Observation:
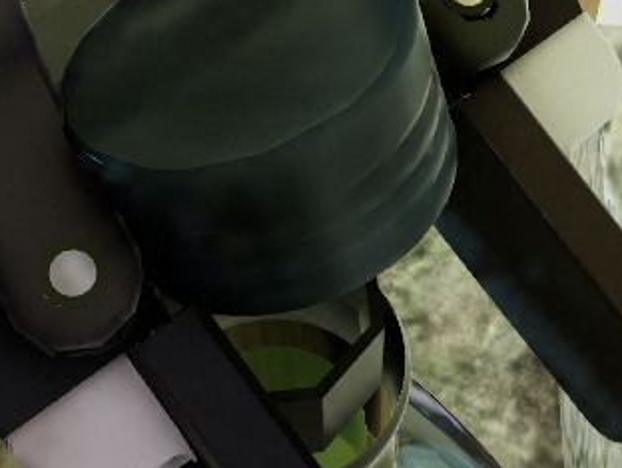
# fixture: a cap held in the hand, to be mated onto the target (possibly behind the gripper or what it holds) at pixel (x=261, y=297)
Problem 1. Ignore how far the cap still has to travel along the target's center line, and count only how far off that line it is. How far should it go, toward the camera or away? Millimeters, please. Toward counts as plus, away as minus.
-1 mm
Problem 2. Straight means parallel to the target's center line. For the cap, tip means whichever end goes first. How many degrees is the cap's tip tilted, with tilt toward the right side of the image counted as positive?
14°
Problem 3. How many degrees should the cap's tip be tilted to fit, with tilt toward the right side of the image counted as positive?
-14°
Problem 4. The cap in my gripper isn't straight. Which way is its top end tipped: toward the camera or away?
Away from the camera.
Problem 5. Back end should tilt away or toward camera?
toward
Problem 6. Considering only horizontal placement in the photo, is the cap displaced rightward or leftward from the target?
It's displaced rightward.
